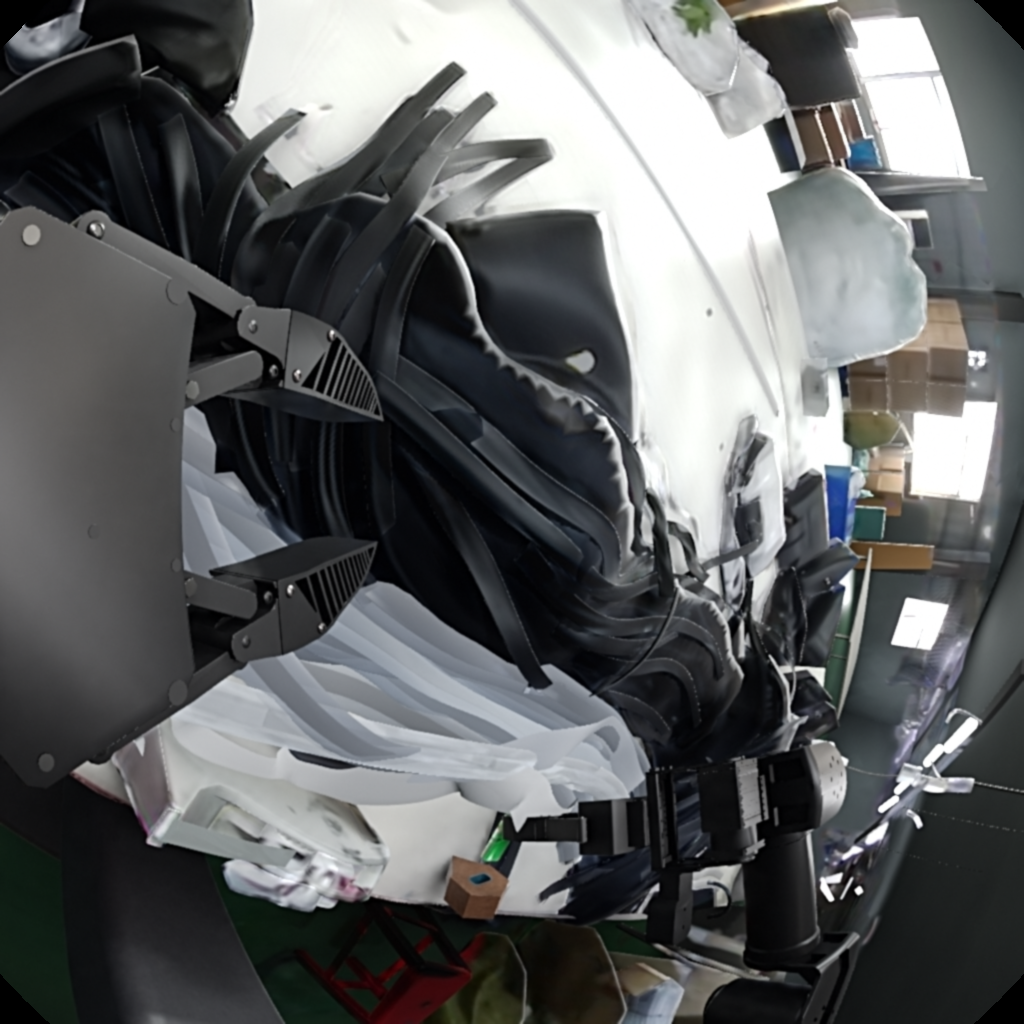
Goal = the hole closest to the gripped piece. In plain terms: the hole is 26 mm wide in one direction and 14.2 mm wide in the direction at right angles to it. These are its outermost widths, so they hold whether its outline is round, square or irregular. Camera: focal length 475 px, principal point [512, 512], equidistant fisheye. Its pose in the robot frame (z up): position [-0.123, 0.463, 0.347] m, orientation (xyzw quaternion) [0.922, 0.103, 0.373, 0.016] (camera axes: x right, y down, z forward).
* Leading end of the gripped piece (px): [488, 859]
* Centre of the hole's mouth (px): [480, 878]
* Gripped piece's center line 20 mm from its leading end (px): [496, 847]
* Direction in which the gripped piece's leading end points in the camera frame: [-0.44, 0.88, -0.17]
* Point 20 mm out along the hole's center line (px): [484, 866]
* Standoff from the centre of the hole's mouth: 30.7 mm
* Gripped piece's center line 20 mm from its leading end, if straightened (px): [492, 846]
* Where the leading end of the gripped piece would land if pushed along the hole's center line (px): [482, 878]
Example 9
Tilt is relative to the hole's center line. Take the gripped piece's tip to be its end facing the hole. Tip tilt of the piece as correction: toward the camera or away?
As correction, the tip should be tilted 6° away from the camera.
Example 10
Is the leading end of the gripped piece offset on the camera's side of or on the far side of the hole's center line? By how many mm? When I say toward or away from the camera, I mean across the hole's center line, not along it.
2.5 mm to the far side
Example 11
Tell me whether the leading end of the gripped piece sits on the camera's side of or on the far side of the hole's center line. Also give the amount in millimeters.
2.5 mm to the far side
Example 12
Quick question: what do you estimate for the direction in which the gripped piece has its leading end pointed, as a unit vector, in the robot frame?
[-0.27, -0.96, -0.09]
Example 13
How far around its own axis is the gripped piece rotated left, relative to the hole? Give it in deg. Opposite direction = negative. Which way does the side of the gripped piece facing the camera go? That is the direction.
7
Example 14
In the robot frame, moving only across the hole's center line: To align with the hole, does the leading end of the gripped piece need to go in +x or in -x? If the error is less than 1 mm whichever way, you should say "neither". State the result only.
-x
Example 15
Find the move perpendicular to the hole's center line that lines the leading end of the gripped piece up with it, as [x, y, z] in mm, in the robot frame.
[-3.0, 0.2, 0.1]
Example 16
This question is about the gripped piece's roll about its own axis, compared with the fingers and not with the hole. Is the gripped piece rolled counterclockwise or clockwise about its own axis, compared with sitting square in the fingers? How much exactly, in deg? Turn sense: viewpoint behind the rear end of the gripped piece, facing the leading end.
7° clockwise
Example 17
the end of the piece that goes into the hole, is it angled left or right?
left
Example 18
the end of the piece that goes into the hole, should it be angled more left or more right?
right
